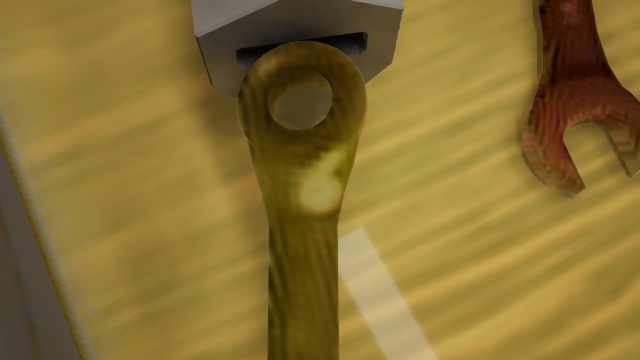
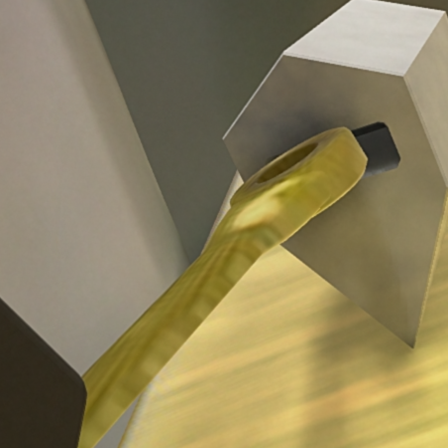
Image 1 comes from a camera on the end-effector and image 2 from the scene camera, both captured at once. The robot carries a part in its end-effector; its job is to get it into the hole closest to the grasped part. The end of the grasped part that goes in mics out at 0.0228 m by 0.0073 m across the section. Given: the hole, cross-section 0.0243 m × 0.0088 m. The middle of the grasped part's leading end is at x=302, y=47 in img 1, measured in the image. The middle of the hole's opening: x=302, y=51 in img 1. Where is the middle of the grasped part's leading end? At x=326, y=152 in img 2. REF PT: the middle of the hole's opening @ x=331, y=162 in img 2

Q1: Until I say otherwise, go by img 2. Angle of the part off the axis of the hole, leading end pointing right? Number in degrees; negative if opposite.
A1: 7
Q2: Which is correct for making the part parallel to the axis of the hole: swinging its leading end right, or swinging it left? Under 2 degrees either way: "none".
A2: Left
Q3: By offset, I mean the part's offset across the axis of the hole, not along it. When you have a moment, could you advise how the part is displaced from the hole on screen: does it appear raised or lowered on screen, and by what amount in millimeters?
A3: Raised, 2 mm
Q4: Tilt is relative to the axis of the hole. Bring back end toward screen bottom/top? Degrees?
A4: Toward screen top, 4°
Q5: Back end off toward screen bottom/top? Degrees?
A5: Toward screen bottom, 4°
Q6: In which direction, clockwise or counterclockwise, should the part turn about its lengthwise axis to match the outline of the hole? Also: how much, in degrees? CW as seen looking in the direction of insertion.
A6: 9 degrees clockwise
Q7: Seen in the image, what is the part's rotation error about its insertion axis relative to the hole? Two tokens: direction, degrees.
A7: anticlockwise 9
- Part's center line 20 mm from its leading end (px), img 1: x=303, y=152
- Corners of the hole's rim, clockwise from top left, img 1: x=233, y=49, x=368, y=30, x=365, y=53, x=238, y=71
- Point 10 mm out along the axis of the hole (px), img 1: x=310, y=101
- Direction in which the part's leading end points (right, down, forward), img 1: [-0.01, -0.96, 0.29]
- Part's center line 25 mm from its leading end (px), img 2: x=259, y=223
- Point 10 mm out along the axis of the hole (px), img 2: x=314, y=186
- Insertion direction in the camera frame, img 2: [0.29, -0.40, 0.87]
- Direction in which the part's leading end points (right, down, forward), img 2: [0.40, -0.45, 0.80]
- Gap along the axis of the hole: 0 mm
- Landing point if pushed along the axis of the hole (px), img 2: x=326, y=151
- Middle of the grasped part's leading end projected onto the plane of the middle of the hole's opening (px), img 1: x=302, y=45
